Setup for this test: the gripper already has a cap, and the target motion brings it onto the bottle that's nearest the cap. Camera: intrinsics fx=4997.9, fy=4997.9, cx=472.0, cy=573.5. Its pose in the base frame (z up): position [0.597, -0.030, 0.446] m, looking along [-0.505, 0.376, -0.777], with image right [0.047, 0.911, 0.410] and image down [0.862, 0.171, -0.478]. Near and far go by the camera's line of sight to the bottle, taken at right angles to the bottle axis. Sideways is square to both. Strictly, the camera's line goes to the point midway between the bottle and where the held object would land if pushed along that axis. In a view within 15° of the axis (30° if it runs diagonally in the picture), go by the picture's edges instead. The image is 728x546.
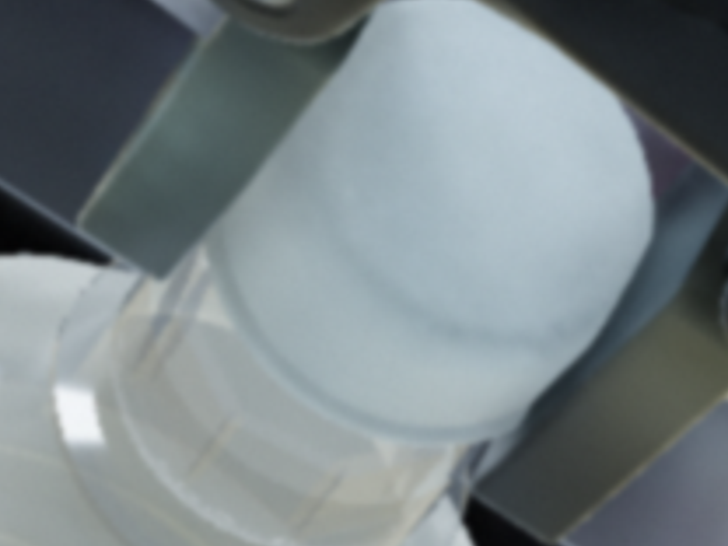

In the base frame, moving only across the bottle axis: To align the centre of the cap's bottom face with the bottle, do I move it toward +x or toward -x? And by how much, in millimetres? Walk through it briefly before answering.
Move to the right ≈ -0.4 mm, along [0.53, 0.85, 0.00]
Move further from the camera ≈ -7.1 mm, along [-0.85, 0.53, 0.00]
x: -0.4 × 0.53 + -7.1 × -0.85 = 5.8 mm
Final answer: +x, 5.8 mm
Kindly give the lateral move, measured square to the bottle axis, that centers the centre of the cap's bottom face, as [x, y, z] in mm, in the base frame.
[5.9, -4.1, 0.0]
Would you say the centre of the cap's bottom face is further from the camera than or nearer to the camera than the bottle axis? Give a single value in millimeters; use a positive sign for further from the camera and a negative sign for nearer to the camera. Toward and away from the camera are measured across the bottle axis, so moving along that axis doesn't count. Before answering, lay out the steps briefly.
Leading end at x=405, y=245, bottle at x=328, y=337
Gap along the axis ≈ 4.0 mm
Pushed straight on, it lands at x=381, y=276
Its miss has a component of 80.9 px further from the camera
Scale that way ≈ 11.33 px/mm
Offset = 80.9 / 11.33 = 7.1 mm
Final answer: 7.1
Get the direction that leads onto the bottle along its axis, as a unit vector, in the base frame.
[0.00, 0.00, -1.00]
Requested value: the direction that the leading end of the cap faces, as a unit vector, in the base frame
[-0.19, 0.05, -0.98]
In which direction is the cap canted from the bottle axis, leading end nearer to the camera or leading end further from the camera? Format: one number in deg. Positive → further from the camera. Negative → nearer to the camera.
11
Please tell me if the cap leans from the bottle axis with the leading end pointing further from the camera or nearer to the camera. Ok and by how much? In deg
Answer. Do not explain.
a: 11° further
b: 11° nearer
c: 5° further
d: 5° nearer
a
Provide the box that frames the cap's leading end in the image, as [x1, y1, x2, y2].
[200, 47, 603, 448]
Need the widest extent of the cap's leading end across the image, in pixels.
432 px
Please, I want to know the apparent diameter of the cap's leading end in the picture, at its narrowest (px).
369 px
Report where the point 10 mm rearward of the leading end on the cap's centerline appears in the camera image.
x=459, y=188
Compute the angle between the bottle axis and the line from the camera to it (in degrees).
40°
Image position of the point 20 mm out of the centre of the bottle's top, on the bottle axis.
x=450, y=175
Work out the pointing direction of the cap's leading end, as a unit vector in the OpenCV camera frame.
[-0.37, 0.31, 0.88]
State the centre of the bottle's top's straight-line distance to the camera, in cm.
33.3 cm
